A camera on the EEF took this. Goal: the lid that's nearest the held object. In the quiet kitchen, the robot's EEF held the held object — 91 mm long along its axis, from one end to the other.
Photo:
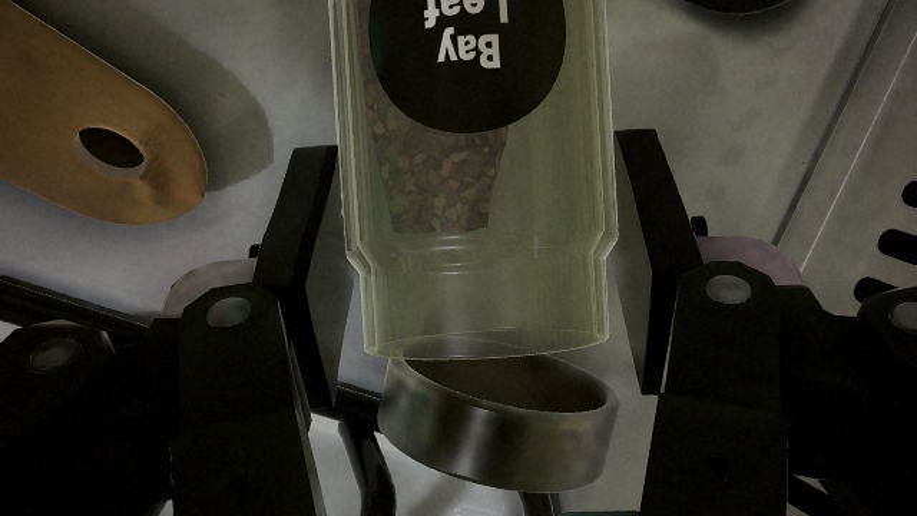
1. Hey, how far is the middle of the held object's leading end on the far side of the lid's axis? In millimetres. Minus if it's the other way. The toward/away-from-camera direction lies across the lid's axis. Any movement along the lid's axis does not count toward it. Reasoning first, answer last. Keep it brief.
Leading end at x=486, y=343, lid at x=505, y=371
Gap along the axis ≈ 11.3 mm
Pushed straight in, it lands at x=471, y=411
Its miss has a component of 45.7 px toward the camera
Scale that way ≈ 1.74 px/mm
Offset = 45.7 / 1.74 = 26.3 mm
Final answer: -26.3
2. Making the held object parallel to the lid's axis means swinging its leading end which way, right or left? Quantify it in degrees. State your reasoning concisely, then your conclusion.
Leading end at x=486, y=343
50 mm back along its center line: x=466, y=21
If it were straight, that would be at x=555, y=19
The difference has a component of 89.0 px left
At about 6.61 px/mm, that's 89.0 / 6.61 = 13.5 mm
Its rear end leans asin(13.5 / 50) = 16° that way, so its leading end points right
Final answer: Left, 16°
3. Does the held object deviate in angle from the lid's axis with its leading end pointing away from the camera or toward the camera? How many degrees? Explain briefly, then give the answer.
If it were straight, the held object would be seen about 76° from end-on
It's seen about 83° from end-on
Its rear end leans 83 - 76 = 7° away from the camera, so its leading end points toward the camera
Final answer: Toward, 7°
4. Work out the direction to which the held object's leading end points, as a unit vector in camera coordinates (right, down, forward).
[0.06, 1.00, 0.02]
